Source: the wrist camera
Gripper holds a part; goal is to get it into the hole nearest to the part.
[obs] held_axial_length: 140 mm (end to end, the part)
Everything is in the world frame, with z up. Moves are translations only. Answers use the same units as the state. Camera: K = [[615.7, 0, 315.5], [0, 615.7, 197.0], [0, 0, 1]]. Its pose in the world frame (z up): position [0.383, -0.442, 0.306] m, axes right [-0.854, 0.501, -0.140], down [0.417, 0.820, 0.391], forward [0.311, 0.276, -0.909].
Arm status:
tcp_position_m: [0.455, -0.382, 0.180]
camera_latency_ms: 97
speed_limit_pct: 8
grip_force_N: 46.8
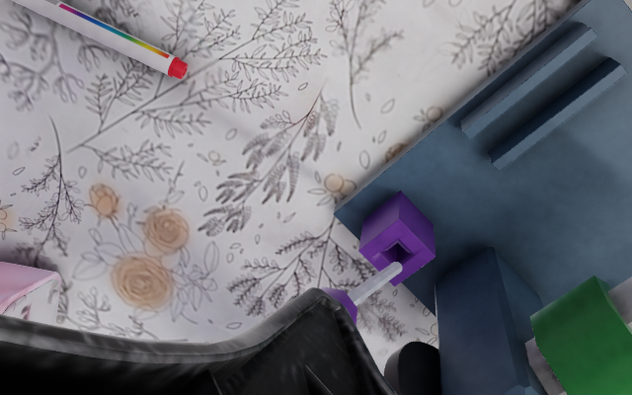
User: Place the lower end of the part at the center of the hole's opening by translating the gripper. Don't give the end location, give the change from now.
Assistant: [0.004, 0.006, -0.025]
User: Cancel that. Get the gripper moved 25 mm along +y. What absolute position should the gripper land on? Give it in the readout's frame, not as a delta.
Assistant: [0.455, -0.357, 0.180]
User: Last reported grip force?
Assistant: 46.8 N
